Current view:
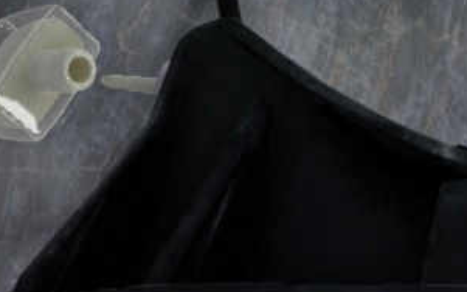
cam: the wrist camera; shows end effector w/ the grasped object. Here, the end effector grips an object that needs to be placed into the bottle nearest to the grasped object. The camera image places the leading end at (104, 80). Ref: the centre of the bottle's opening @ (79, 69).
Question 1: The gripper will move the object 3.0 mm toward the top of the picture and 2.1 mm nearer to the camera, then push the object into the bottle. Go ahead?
No. Swing the object's back end 6 degrees toward the top of the picture, pivoting on its leading end. Then make that move, and push it straight in.
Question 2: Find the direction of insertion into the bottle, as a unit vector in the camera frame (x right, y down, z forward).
[-0.67, 0.01, 0.74]
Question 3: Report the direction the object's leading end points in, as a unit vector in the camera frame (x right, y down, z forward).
[-0.67, -0.10, 0.73]
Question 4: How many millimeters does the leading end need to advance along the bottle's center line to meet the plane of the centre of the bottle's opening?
7.4 mm
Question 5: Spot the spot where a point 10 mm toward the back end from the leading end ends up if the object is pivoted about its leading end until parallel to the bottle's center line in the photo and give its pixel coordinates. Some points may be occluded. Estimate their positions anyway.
(130, 78)
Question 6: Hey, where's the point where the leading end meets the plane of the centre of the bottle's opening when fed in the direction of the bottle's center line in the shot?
(87, 81)
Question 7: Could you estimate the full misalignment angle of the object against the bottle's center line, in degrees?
6
